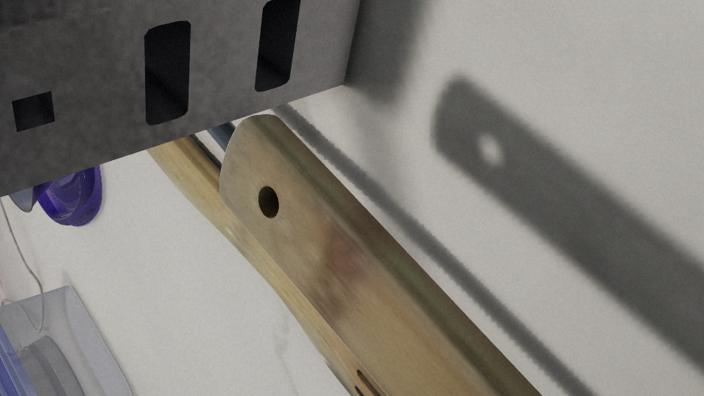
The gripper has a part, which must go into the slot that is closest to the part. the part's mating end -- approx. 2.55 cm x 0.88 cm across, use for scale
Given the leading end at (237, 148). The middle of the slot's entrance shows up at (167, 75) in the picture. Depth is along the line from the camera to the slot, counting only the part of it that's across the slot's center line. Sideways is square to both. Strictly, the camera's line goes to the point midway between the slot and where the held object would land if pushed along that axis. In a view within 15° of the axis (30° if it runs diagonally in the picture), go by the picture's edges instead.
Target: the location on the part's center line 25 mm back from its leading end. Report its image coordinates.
(298, 215)
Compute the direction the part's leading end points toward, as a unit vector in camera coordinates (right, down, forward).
[-0.61, -0.61, 0.51]
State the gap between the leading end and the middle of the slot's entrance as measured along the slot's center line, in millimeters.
23.1
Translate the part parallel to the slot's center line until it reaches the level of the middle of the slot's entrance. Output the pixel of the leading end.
(187, 95)
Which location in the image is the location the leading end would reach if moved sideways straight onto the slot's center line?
(218, 129)
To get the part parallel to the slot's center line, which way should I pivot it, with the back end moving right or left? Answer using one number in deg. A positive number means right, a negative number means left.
1
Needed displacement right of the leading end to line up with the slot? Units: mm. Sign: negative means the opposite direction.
-0.1
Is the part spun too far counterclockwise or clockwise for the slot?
Clockwise
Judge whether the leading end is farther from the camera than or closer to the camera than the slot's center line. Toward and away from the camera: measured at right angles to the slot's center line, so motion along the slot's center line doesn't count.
farther
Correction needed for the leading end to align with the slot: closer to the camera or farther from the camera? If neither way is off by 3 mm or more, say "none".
closer
